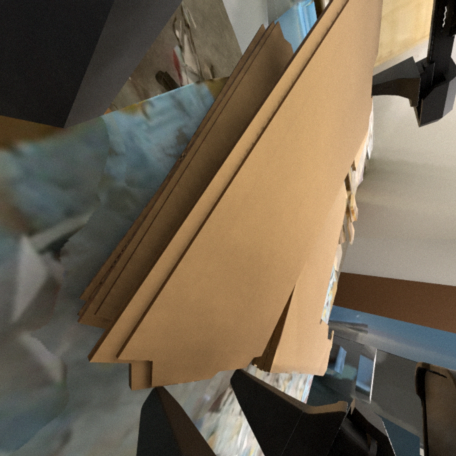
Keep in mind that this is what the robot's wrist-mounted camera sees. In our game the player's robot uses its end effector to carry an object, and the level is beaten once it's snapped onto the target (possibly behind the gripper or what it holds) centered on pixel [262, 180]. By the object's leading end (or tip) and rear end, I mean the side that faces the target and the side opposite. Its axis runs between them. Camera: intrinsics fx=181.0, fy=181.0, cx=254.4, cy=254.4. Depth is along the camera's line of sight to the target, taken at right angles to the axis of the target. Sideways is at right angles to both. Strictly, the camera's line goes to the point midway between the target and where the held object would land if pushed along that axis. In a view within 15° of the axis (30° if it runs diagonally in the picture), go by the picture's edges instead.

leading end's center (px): (304, 173)
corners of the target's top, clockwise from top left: (282, 13), (316, 132), (240, 358), (75, 345)
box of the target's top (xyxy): [75, 13, 316, 358]
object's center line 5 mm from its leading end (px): (311, 173)
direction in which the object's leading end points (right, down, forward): [-0.77, -0.28, 0.57]
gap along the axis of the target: 4.47 cm
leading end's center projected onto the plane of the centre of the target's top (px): (257, 183)
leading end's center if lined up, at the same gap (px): (309, 170)
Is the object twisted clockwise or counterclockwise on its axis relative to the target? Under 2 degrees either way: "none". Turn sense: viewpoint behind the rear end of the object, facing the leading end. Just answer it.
none
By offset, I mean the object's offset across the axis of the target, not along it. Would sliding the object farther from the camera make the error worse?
No
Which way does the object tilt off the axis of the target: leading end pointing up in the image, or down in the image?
up
